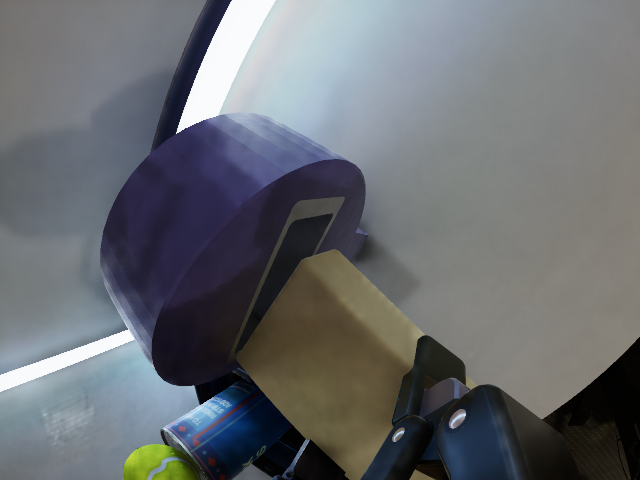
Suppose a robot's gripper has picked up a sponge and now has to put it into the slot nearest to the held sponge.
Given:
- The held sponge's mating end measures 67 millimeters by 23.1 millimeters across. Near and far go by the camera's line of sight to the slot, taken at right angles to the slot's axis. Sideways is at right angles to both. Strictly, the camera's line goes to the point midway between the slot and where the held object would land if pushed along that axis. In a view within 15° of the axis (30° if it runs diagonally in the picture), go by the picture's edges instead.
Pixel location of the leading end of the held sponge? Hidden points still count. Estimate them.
(279, 309)

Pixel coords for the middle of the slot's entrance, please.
(279, 290)

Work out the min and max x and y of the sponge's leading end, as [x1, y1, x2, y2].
[234, 246, 336, 359]

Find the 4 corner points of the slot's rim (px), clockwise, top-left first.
(291, 220), (334, 212), (272, 331), (233, 354)

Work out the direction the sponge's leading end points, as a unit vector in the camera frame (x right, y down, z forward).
[-0.67, -0.66, 0.33]

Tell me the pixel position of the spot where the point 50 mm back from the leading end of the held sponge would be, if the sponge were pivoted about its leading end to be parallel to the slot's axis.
(373, 389)

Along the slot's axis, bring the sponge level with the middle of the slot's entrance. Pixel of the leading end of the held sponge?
(272, 302)

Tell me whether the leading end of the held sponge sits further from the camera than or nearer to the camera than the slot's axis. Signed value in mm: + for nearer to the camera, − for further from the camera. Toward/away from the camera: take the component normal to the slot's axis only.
-4.4

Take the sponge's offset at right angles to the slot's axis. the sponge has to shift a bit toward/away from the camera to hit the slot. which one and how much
toward, 4.4 mm

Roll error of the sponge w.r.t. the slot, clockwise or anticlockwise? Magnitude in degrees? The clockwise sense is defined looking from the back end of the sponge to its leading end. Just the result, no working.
Clockwise, 1 deg

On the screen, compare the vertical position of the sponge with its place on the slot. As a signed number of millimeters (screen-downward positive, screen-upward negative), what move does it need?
-5.6 mm

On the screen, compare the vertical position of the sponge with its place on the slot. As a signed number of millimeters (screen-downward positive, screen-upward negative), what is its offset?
+5.6 mm

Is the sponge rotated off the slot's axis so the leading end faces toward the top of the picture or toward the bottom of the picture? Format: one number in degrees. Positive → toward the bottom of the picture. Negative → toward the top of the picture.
-6
